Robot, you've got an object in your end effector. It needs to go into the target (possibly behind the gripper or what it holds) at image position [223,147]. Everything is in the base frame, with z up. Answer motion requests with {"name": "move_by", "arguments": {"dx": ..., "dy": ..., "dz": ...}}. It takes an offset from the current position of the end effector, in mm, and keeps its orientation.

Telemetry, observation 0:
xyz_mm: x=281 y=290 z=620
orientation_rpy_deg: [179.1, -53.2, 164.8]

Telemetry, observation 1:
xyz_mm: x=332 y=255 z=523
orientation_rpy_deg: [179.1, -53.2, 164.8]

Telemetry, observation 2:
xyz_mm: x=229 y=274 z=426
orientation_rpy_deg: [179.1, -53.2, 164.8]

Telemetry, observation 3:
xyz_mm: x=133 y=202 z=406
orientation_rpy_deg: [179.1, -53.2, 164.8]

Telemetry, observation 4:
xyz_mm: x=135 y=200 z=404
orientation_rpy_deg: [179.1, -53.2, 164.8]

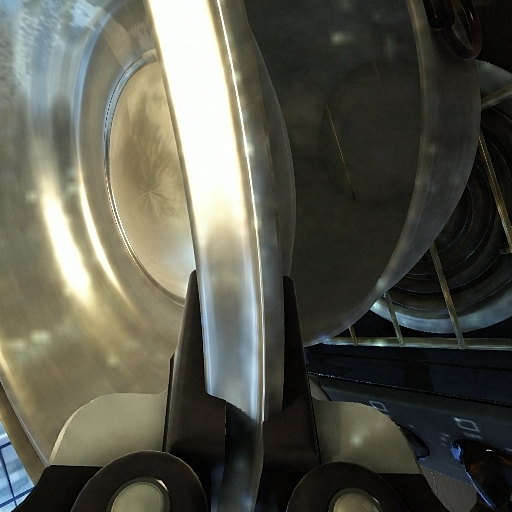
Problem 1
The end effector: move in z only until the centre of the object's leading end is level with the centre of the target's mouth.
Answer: {"name": "move_by", "arguments": {"dx": 0, "dy": 0, "dz": -25}}
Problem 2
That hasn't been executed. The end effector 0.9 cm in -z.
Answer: {"name": "move_by", "arguments": {"dx": 0, "dy": 0, "dz": -9}}
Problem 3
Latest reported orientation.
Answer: [179.1, -53.2, 164.8]
